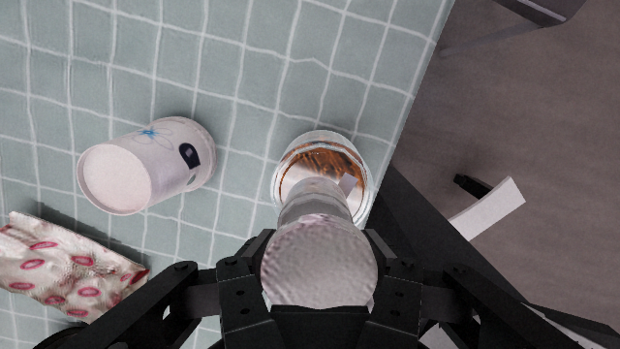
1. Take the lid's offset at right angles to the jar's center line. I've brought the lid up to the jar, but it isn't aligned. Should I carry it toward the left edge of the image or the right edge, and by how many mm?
The left edge, 2 mm

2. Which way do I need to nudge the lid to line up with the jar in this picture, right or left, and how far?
Left, 2 mm

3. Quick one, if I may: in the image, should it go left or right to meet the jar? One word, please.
left

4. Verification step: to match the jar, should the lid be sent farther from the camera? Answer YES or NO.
YES
